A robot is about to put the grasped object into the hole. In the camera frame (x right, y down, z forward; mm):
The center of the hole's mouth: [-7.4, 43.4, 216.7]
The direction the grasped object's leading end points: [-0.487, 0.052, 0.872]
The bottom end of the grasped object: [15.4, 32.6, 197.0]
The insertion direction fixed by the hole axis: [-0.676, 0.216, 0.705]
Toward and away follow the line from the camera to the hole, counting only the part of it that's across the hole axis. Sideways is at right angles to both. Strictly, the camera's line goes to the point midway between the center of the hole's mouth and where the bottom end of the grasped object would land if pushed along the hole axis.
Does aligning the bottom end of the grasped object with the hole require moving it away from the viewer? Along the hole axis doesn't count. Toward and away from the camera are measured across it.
no

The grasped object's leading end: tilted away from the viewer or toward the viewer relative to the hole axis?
away

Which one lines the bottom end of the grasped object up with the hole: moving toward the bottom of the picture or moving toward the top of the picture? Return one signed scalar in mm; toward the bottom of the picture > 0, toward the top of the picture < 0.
4.2

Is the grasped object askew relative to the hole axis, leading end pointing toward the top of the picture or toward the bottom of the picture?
up
